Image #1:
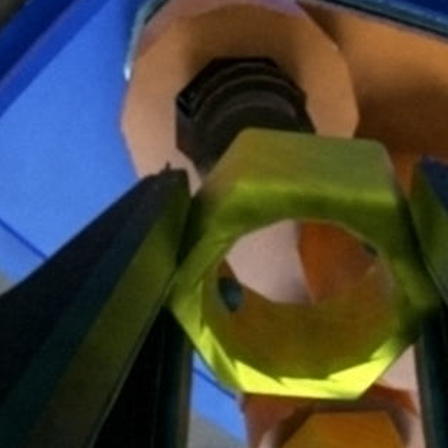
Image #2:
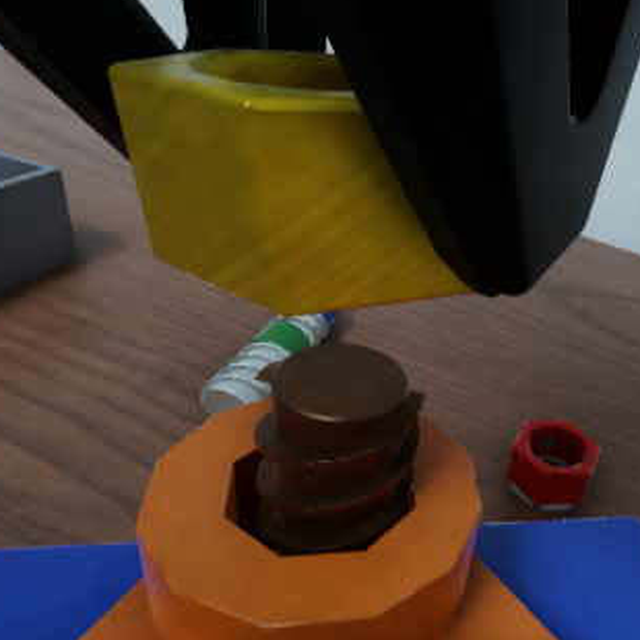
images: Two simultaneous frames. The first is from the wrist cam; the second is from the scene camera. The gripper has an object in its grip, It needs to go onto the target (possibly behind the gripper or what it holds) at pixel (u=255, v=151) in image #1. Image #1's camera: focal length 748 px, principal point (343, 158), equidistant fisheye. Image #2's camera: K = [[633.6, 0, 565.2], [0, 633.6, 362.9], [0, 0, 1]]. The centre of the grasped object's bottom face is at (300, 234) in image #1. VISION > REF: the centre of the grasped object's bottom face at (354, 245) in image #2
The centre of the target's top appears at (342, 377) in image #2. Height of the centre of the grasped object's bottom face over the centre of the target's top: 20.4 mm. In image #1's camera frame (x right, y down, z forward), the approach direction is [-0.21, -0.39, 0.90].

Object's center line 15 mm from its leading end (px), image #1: (301, 299)
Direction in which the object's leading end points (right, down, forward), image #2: [-0.09, 0.86, 0.50]
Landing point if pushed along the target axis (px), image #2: (345, 405)
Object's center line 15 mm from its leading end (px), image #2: (340, 83)
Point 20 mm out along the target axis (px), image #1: (270, 210)
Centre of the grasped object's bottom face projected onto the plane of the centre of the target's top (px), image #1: (280, 173)
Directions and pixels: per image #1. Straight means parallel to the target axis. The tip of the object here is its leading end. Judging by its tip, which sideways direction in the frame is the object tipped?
Right
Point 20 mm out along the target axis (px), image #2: (351, 226)
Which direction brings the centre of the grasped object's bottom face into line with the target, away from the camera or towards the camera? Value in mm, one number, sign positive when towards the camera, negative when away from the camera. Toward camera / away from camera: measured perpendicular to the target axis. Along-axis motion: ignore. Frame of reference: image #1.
5
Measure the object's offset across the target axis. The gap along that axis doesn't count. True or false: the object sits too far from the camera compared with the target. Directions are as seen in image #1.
True
